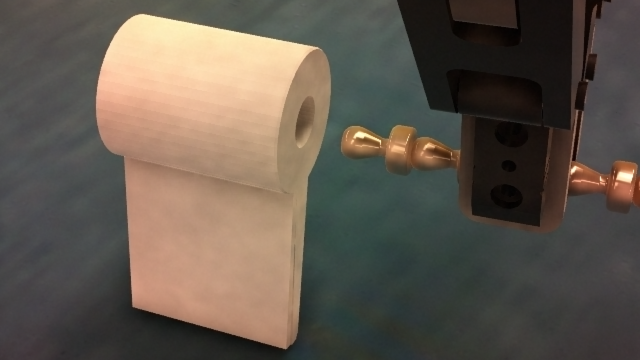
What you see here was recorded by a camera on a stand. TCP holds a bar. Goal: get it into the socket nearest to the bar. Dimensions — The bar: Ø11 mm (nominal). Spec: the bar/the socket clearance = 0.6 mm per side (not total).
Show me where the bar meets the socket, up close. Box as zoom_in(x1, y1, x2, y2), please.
zoom_in(250, 0, 540, 290)
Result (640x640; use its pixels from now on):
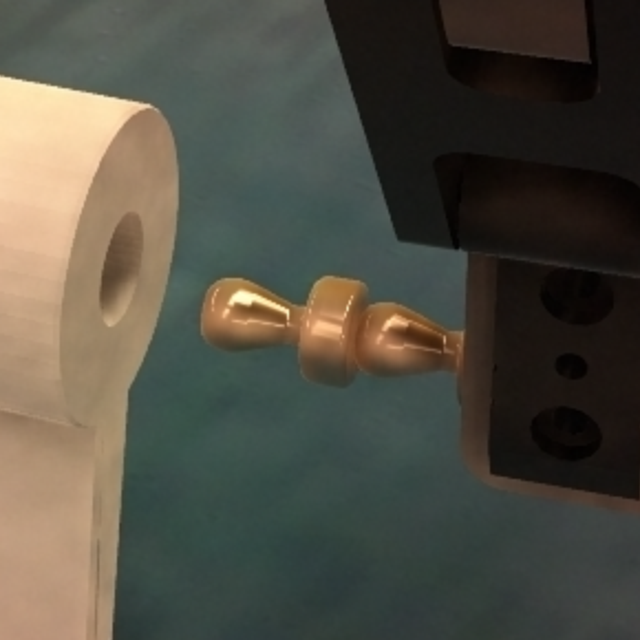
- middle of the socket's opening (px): (121, 268)
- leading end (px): (206, 310)
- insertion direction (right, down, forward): [-0.93, -0.21, 0.29]
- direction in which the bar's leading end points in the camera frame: [-0.95, -0.17, 0.26]
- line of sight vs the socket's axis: 72°
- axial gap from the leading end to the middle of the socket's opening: 9.8 mm
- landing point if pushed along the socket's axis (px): (117, 291)

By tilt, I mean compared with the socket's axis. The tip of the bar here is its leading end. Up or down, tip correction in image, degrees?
Up 3°

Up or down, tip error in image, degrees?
Down 3°
